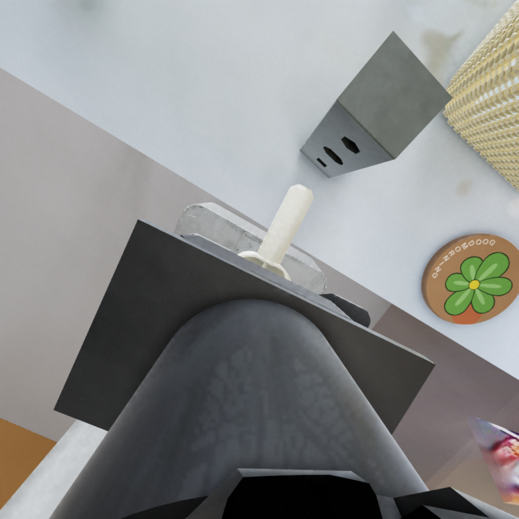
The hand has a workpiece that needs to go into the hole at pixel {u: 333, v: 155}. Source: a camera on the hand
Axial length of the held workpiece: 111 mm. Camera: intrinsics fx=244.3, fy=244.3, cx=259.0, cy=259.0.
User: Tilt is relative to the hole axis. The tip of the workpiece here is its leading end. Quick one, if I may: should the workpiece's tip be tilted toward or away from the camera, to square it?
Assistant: Toward
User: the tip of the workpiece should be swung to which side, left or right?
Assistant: right
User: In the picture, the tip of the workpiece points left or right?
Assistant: left
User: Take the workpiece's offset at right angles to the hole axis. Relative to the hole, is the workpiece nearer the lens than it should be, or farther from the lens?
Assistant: Nearer
